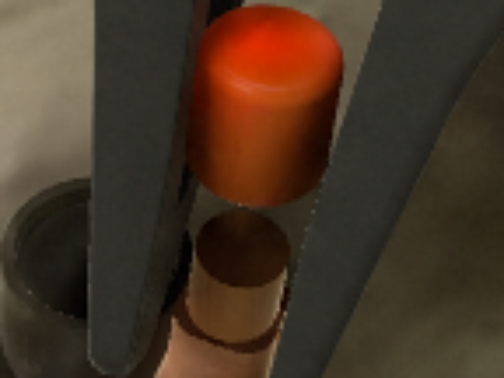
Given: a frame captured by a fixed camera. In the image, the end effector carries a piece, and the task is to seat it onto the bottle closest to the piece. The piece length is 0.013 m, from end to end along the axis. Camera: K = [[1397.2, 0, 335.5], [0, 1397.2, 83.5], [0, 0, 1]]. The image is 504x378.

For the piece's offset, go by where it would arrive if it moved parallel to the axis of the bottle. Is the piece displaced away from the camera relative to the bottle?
No
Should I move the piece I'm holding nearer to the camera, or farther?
I should move it farther.
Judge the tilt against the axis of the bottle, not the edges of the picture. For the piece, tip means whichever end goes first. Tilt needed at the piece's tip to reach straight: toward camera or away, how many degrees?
Away, 3.5°
